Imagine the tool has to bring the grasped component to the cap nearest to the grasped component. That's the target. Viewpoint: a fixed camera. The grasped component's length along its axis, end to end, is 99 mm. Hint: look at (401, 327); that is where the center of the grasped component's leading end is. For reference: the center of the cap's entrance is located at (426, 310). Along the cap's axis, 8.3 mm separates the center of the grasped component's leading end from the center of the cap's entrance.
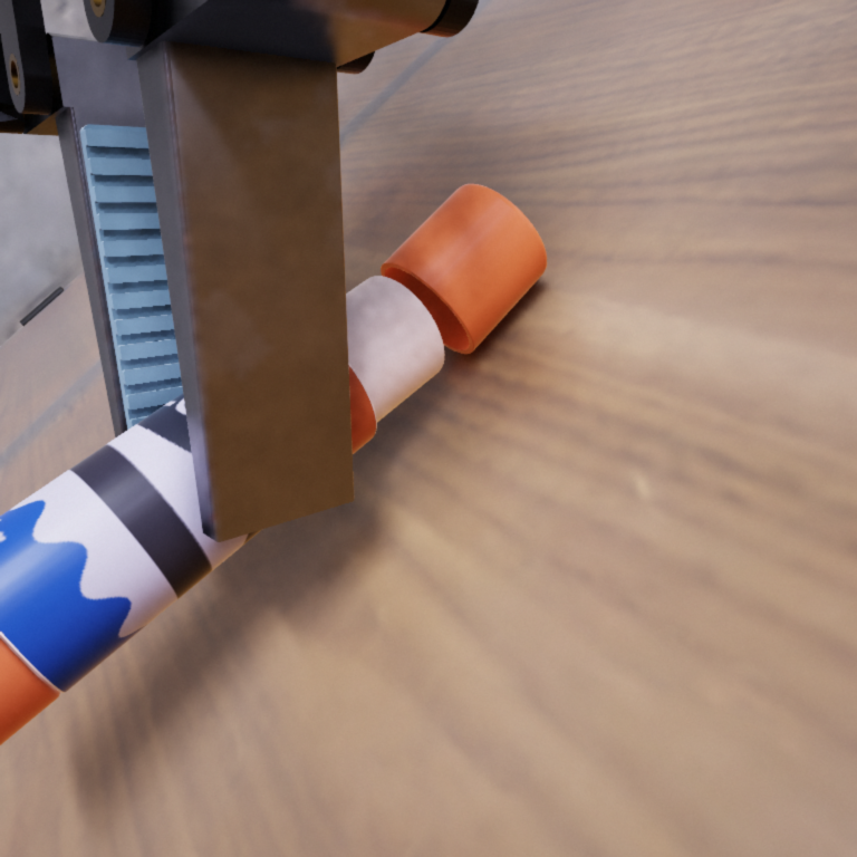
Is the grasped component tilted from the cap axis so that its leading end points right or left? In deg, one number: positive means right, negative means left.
8
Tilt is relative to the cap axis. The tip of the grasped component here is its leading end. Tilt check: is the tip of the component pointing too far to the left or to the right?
right
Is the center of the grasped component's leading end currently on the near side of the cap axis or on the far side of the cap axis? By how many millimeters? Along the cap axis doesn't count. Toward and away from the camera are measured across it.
Near side, 7 mm
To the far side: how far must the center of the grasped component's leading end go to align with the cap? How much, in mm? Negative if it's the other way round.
7
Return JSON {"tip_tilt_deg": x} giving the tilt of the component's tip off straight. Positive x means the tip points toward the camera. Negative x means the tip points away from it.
{"tip_tilt_deg": -16}
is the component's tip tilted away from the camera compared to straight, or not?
yes
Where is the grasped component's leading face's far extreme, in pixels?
(381, 345)
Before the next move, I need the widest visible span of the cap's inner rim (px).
113 px
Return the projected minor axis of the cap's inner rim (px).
33 px
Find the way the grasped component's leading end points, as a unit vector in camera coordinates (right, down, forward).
[0.67, -0.58, 0.45]
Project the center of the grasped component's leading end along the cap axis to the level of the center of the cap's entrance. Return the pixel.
(429, 298)
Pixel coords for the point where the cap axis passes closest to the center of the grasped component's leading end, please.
(399, 338)
